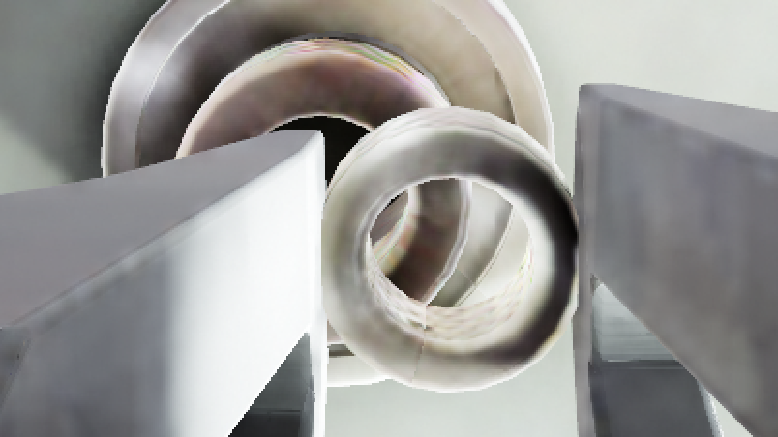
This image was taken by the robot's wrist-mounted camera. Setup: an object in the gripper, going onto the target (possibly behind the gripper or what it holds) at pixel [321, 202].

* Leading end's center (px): (449,230)
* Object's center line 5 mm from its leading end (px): (449,248)
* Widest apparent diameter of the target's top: 305 px
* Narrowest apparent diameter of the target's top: 290 px
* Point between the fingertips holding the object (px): (449,208)
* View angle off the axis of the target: 12.8°
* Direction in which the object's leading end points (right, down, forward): [-0.08, -0.19, 0.98]
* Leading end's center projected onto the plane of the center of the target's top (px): (449,223)
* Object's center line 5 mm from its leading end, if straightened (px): (449,249)

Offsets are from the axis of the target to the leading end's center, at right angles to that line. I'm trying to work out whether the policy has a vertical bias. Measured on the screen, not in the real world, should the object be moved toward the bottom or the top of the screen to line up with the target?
Top

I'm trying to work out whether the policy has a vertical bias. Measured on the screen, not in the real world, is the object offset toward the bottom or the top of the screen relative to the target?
Bottom

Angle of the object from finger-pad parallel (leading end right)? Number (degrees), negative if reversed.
0.0

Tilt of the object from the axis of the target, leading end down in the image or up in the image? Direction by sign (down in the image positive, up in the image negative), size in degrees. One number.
+0.4
